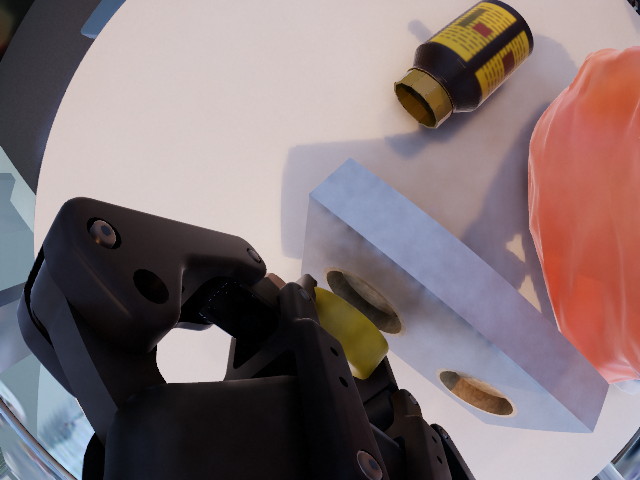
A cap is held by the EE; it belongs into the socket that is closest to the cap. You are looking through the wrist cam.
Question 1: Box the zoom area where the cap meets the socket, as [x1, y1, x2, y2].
[290, 200, 450, 360]
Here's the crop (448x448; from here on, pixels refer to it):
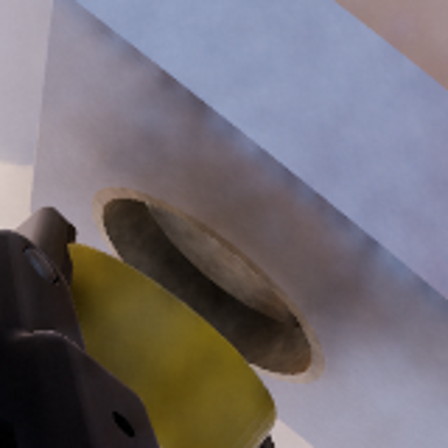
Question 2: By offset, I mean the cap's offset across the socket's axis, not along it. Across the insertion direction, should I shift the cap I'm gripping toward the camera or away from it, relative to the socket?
I should shift it away from the camera.
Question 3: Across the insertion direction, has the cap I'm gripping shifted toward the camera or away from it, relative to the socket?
It has shifted toward the camera.
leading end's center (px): (167, 334)
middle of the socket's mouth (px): (202, 291)
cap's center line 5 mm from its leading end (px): (145, 359)
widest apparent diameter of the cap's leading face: 280 px
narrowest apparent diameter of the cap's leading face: 72 px
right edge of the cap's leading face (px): (274, 422)
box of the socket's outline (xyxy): [102, 197, 311, 374]
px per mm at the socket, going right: 6.1
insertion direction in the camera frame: [0.65, -0.66, 0.38]
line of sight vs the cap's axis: 76 deg
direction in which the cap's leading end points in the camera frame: [0.65, -0.66, 0.37]
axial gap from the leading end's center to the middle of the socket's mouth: 12 mm
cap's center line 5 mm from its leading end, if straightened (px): (145, 359)
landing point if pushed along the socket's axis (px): (215, 276)
